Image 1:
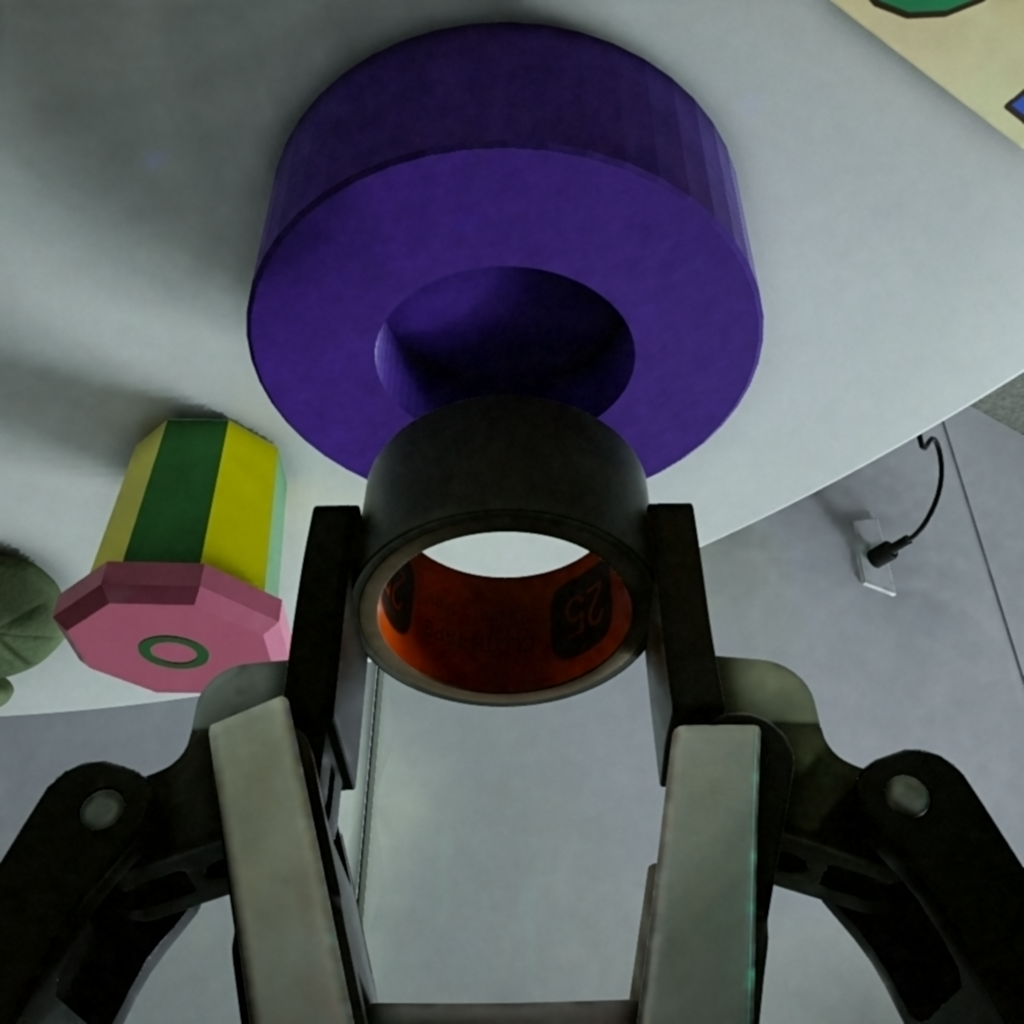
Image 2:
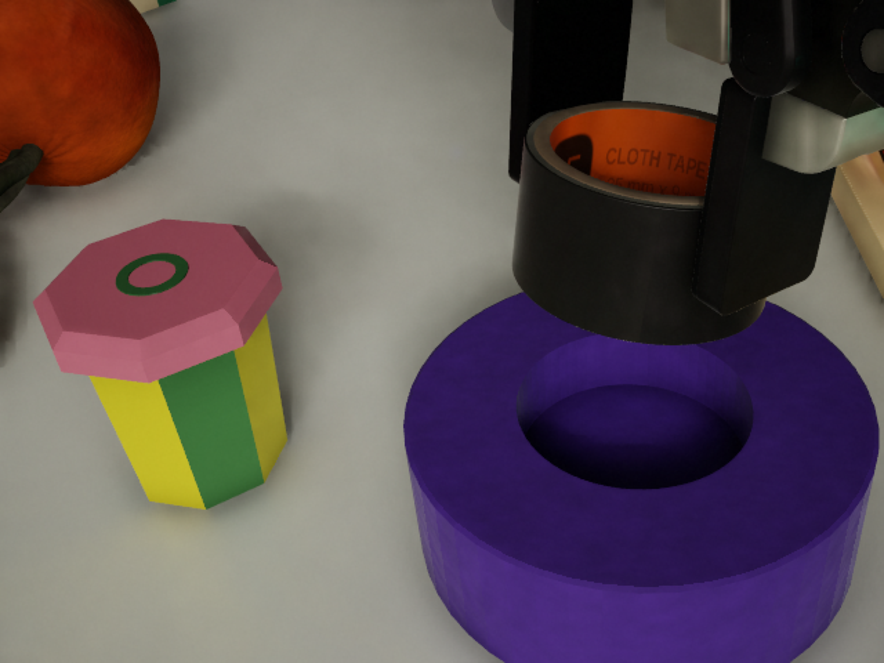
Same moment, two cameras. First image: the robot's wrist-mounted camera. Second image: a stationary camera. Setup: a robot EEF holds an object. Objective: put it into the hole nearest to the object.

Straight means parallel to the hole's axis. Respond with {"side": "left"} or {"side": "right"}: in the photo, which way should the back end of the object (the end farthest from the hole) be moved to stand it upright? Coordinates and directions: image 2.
{"side": "left"}
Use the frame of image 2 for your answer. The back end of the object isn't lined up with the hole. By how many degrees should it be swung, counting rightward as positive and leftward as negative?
-8°
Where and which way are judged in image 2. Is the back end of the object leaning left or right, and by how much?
Right, 8°
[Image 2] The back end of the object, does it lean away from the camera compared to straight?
Yes
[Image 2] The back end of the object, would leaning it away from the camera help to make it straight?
No
